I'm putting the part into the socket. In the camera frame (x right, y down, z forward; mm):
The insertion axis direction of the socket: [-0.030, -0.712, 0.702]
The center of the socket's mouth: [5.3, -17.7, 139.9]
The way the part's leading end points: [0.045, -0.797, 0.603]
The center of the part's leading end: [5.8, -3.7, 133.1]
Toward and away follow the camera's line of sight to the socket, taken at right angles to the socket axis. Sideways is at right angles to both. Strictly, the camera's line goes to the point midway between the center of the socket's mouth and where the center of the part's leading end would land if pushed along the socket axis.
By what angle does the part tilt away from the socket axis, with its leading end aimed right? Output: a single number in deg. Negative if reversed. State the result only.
5
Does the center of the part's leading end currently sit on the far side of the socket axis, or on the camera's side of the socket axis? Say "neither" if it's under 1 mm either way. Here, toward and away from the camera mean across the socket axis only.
Far side
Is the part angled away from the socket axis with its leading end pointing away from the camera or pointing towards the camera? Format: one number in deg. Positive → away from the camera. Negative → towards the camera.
-7
